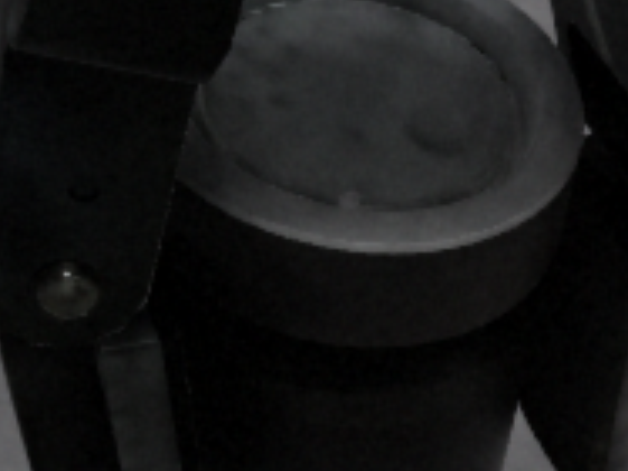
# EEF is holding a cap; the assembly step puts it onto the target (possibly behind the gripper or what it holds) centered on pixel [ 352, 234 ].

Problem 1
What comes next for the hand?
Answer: It's lined up and straight, so guide it straight on.
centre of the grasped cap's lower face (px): [357, 186]
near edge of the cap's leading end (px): [346, 346]
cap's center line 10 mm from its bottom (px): [362, 105]
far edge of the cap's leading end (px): [365, 51]
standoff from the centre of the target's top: 6.4 mm
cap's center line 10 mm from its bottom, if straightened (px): [362, 107]
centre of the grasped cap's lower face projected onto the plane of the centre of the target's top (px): [354, 233]
